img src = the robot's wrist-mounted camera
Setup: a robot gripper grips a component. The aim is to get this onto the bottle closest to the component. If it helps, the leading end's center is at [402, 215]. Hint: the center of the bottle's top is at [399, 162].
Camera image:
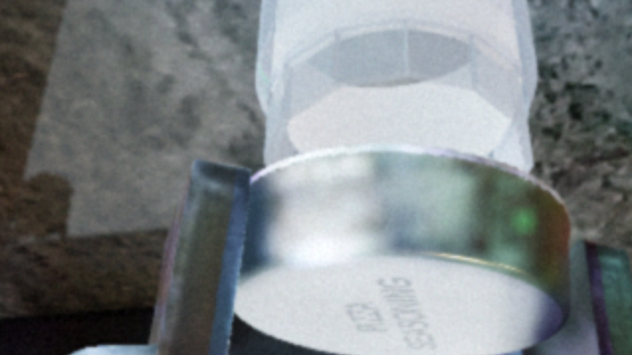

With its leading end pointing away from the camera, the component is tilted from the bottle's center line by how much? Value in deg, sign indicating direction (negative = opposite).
-12.9
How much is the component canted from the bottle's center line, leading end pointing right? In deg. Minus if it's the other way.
4.6
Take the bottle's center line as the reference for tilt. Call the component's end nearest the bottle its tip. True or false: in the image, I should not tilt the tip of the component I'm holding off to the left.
False
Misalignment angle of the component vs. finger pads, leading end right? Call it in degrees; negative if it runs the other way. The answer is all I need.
-1.4
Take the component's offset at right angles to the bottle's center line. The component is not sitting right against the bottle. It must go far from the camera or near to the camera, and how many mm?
Far from the camera, by 2.2 mm.
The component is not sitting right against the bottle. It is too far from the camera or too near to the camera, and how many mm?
Too near to the camera, by 2.2 mm.
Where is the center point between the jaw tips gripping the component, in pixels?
[396, 228]
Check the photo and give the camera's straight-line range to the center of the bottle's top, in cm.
16.0 cm
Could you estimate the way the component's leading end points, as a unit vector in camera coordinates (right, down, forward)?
[0.06, -0.87, 0.50]
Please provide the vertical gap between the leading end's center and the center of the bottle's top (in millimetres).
10.9
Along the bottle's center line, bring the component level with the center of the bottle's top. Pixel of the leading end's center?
[399, 153]
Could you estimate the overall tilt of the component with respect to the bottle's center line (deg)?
13.7
